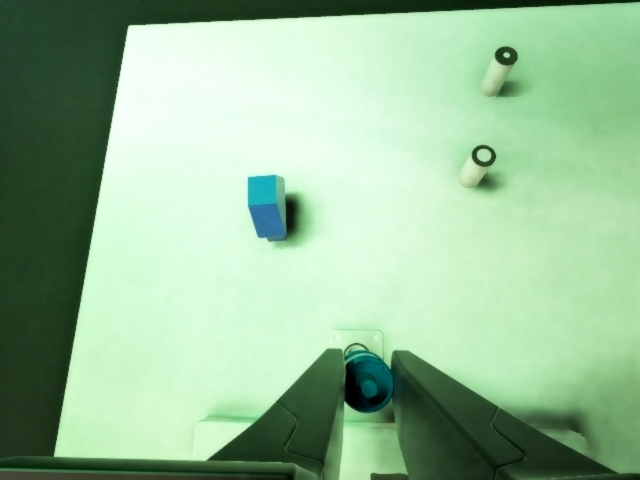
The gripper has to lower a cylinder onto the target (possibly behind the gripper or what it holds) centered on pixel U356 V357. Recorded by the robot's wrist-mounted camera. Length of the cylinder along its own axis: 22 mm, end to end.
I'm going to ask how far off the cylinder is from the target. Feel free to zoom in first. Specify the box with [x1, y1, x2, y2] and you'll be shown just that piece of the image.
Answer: [290, 320, 410, 440]
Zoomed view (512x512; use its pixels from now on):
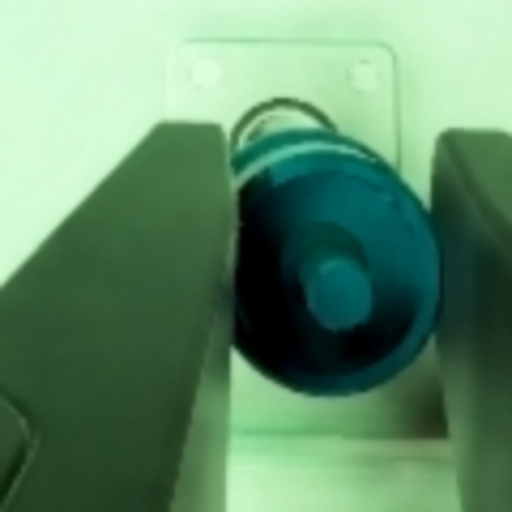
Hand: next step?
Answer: Swing the cylinder's back end 3.8° left and 3.7° up in the image, pivoting on its leading end. Move the cylinder 1.2 mm left and 5.0 mm up in the image. Then slide it straight on.
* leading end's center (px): (305, 240)
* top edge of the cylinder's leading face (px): (303, 123)
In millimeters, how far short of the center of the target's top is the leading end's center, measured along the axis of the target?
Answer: Unclear when looking along the axis: about 3 to 16 mm. A side view would help.
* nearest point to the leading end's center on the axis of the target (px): (285, 161)
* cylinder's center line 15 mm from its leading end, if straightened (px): (310, 255)
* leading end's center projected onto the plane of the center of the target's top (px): (303, 235)
